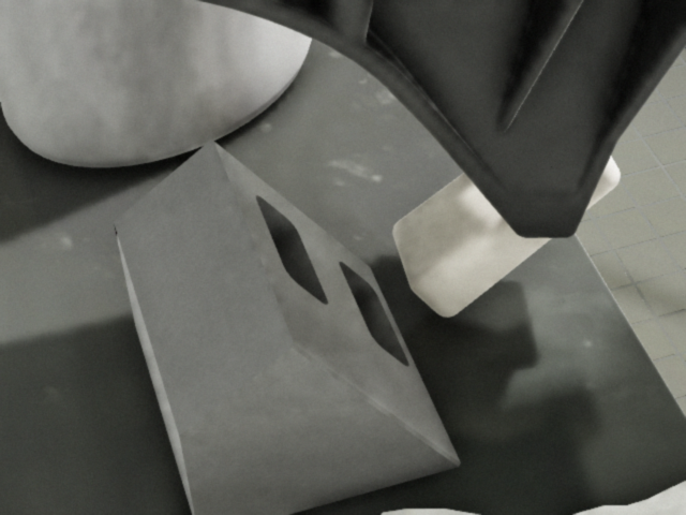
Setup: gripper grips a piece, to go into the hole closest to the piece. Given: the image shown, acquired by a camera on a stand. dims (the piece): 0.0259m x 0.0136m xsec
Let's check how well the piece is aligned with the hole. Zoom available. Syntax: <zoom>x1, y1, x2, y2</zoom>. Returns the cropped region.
<zoom>260, 140, 540, 420</zoom>
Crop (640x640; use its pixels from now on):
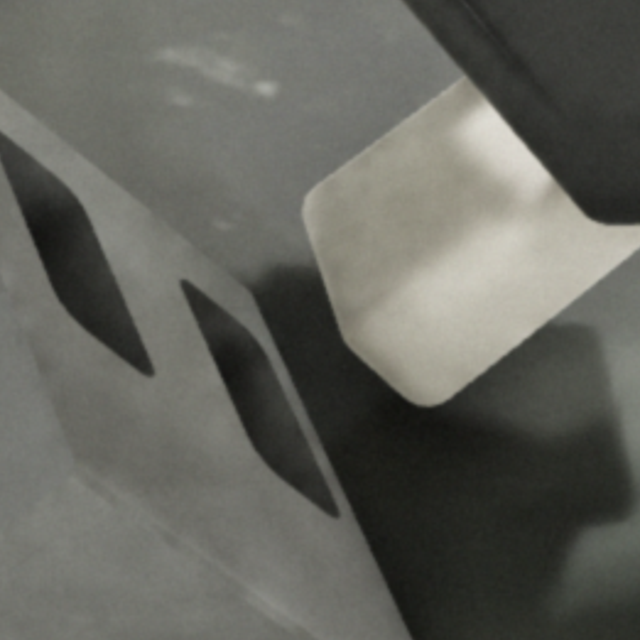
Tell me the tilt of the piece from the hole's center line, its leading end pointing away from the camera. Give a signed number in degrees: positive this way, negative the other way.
0
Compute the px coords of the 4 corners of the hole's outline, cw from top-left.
(172, 268), (259, 337), (348, 529), (259, 462)
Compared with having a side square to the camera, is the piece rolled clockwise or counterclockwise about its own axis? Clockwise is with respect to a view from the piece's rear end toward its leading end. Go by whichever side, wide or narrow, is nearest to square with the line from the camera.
counterclockwise
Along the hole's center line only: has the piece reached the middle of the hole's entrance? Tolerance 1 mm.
no
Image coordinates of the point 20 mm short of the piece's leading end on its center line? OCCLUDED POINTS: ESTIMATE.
(520, 179)
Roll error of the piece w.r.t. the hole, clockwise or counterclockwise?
clockwise
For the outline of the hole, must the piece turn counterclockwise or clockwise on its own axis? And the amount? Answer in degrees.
counterclockwise, 13 deg
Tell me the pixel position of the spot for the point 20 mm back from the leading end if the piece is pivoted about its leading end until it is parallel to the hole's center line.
(520, 179)
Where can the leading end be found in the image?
(351, 310)
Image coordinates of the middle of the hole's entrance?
(259, 397)
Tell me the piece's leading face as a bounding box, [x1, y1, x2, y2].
[287, 202, 420, 424]
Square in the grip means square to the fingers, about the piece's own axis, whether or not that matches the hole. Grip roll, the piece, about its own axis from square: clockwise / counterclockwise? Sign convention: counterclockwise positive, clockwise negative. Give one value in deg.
-9
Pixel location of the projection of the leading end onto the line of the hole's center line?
(354, 323)
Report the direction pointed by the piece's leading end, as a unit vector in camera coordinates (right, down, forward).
[-0.76, 0.60, 0.24]
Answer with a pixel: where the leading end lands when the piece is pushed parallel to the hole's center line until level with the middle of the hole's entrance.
(256, 384)
